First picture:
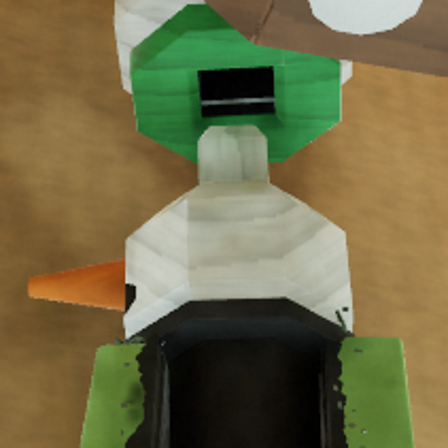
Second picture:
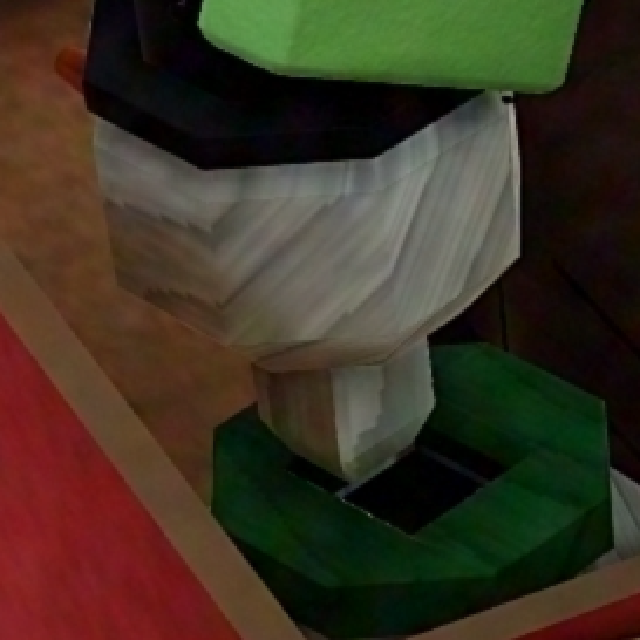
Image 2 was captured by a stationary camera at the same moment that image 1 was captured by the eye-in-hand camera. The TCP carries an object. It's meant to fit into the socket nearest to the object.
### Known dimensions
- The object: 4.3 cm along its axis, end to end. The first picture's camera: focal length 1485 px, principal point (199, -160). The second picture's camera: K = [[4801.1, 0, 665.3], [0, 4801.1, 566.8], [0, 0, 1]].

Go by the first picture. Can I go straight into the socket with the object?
Not yet. Move the object 0.8 mm to the right and 3.8 mm nearer to the camera. Then slide it straight in.
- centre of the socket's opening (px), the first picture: (237, 100)
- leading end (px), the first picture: (232, 138)
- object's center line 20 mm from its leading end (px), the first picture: (237, 285)
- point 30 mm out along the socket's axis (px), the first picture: (247, 322)
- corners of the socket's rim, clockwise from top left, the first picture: (191, 73), (278, 68), (281, 125), (197, 130)
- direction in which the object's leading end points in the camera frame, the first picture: [-0.01, -0.65, 0.76]
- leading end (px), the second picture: (352, 448)
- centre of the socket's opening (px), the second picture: (409, 459)
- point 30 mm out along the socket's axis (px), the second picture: (365, 52)
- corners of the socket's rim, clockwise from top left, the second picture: (293, 467), (408, 391), (524, 451), (409, 529)
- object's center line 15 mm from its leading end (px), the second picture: (324, 250)
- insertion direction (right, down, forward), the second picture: [0.05, 0.79, 0.61]
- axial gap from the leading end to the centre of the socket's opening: 2.7 mm
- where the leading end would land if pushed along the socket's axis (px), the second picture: (356, 482)
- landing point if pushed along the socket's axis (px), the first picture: (231, 121)
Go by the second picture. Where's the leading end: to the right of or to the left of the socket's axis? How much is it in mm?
3.4 mm left
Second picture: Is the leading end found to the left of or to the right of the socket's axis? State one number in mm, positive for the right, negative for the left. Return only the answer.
-3.4
